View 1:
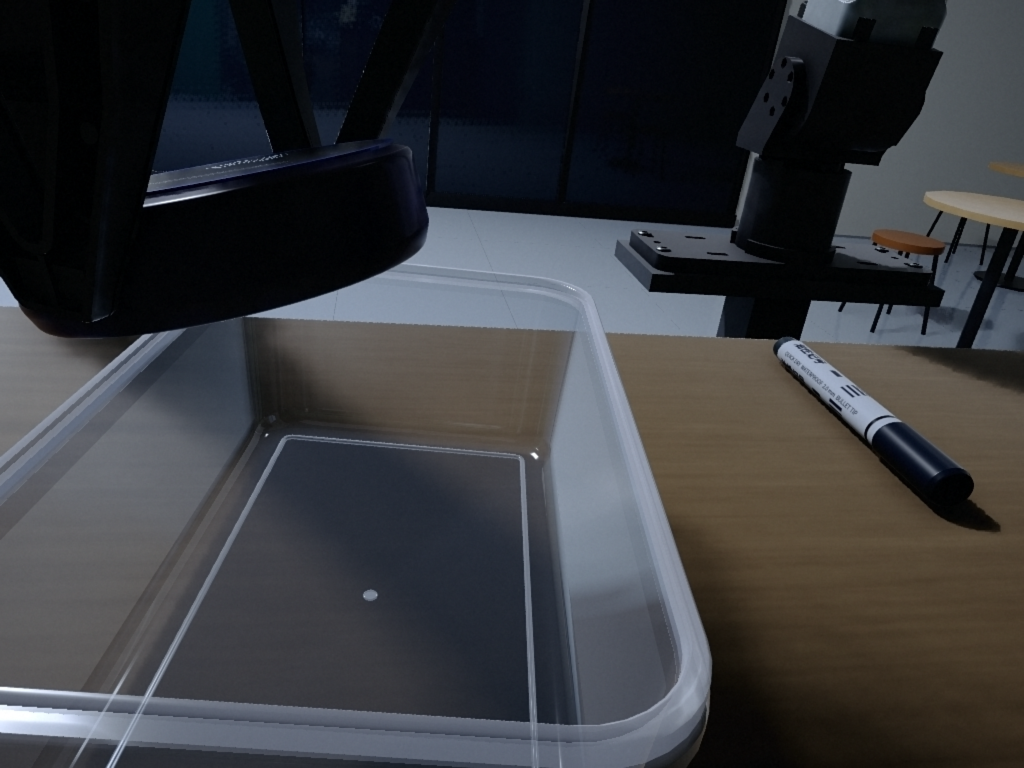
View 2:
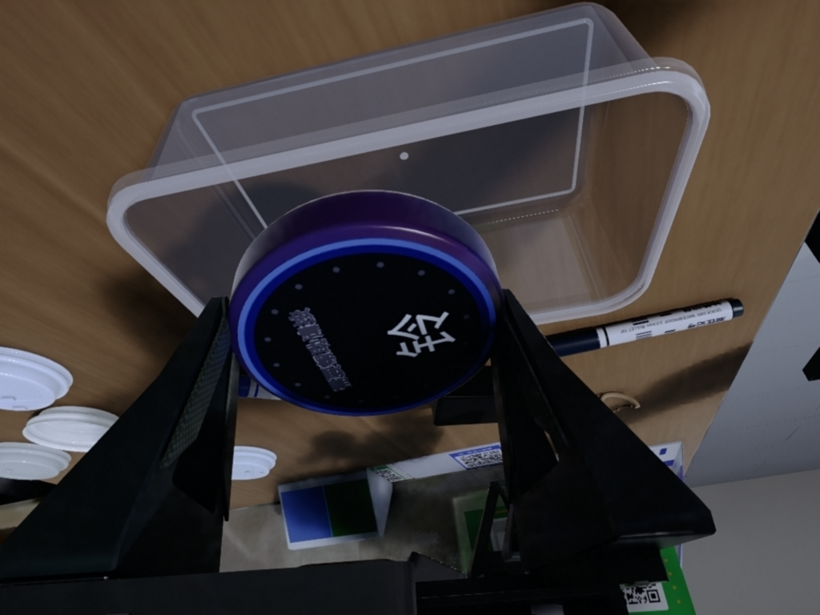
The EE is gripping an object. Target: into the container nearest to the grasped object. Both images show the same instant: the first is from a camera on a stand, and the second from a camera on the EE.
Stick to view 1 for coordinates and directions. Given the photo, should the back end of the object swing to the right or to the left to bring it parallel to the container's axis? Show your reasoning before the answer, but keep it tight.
Leading end at [246, 274]
20 mm back along its center line: [217, 175]
If it were straight, that would be at [241, 176]
The difference has a component of 25.4 px to the left
At about 5.41 px/mm, that's 25.4 / 5.41 = 4.7 mm
Its back end leans asin(4.7 / 20) = 14° that way, so its leading end points to the right
So: right

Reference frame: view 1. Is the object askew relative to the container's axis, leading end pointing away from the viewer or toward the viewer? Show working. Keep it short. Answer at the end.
If it were straight, the object would be seen about 72° from end-on
It's seen about 80° from end-on
Its back end leans 80 - 72 = 8° away from the viewer, so its leading end points toward the viewer
So: toward

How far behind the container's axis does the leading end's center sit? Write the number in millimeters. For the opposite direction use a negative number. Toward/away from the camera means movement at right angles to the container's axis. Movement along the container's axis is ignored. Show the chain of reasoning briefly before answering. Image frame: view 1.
View 1: leading end at [246, 274], container at [377, 380]
View 2: leading end at [367, 295], container at [415, 267]
Let g be the gap along the axis, d the offset away from view 1's camera, and s the offset to the right in view 1
s ≈ -28.3 mm
In view 1 it looks 21.1 mm out along the axis: 0.9 g + 0.43 d + 0.04 s = 21.1
In view 2 it looks -16.4 mm across the axis (right is positive): 0.94 d + 0.34 s = -16.4
Solving: g = 28.1 mm, d = -7.2 mm
So: -7.2
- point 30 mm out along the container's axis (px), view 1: [381, 259]
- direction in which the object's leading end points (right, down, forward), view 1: [0.15, 0.92, 0.37]
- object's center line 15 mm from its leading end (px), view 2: [368, 326]
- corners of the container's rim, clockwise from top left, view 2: [90, 211], [716, 78], [636, 306], [256, 368]
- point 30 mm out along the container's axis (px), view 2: [422, 332]
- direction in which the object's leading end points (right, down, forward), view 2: [-0.09, -0.66, 0.75]
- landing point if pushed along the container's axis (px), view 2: [365, 231]
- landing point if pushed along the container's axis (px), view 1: [251, 394]
